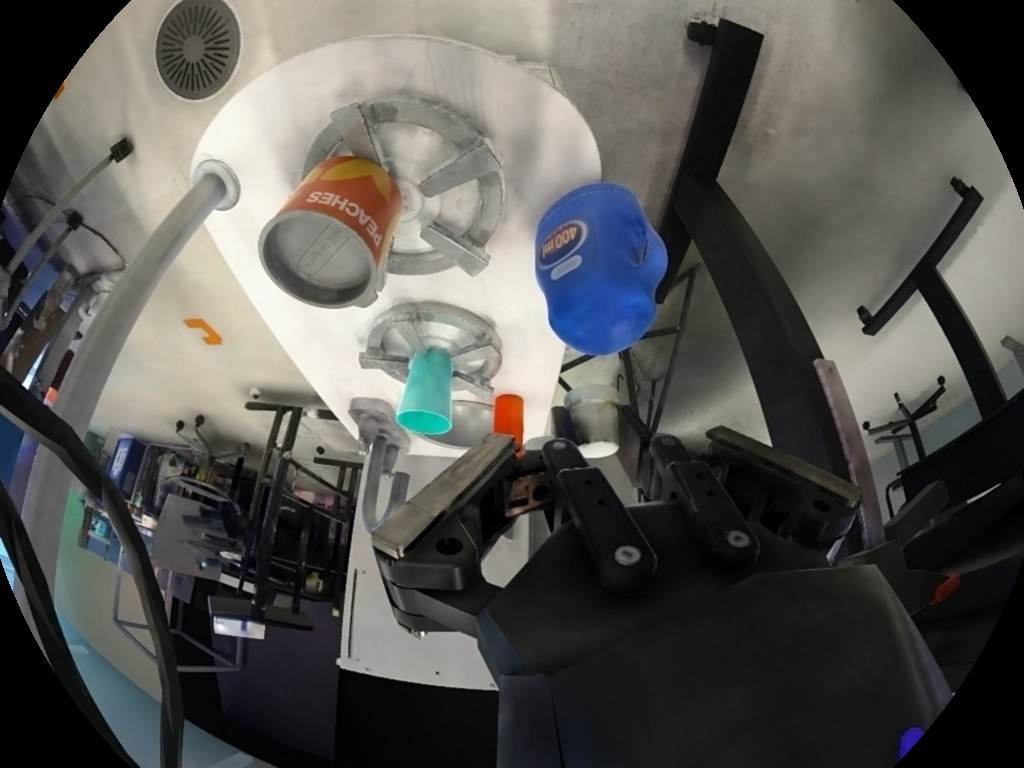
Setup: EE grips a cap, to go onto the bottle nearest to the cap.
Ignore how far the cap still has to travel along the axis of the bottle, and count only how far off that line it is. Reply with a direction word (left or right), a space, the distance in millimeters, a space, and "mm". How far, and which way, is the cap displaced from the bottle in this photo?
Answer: left 12 mm
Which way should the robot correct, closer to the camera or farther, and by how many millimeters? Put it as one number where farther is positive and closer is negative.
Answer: -6 mm
